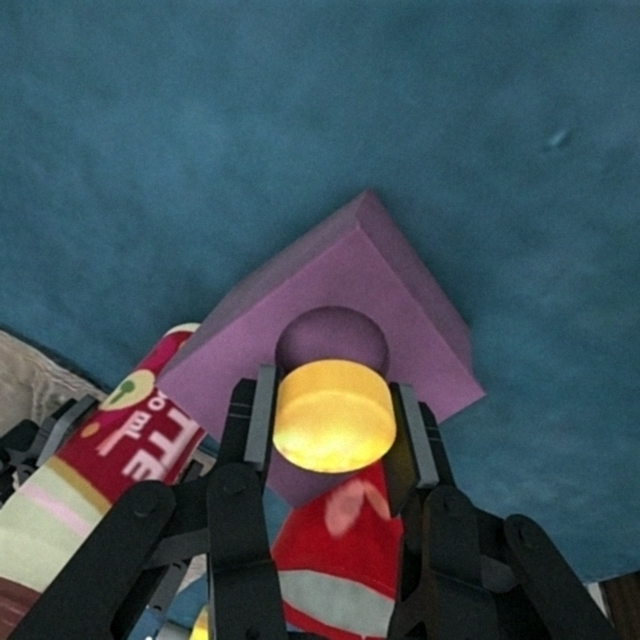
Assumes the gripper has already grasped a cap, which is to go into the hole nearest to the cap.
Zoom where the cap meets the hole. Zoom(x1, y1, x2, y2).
zoom(180, 230, 450, 500)
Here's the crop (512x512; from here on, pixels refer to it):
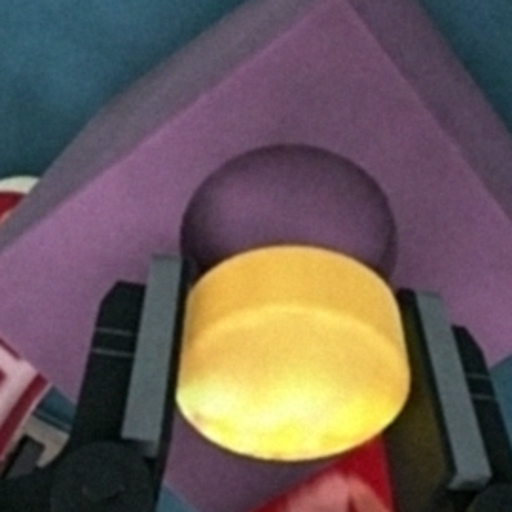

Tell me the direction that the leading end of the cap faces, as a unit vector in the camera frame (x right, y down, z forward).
[-0.01, -0.60, 0.80]

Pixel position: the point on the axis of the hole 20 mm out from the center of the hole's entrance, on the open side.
(295, 300)

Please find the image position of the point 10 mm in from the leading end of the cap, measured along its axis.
(293, 363)

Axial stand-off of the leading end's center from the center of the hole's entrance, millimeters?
19.5 mm

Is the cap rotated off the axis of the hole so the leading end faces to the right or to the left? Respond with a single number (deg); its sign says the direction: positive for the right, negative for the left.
2

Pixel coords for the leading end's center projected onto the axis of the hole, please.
(294, 299)

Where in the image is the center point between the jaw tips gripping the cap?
(287, 329)

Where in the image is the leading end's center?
(291, 318)

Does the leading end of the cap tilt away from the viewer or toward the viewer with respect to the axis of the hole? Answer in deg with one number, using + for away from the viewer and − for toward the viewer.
-14

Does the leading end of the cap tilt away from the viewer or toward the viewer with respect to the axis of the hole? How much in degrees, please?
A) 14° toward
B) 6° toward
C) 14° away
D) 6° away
A

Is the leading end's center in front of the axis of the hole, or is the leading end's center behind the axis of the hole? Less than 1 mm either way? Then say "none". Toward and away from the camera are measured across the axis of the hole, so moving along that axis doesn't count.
Behind

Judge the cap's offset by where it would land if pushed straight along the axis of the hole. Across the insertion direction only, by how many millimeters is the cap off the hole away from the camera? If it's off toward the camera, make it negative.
+3.9 mm

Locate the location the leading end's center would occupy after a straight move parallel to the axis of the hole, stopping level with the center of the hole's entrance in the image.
(286, 263)

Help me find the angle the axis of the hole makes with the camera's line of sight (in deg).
29
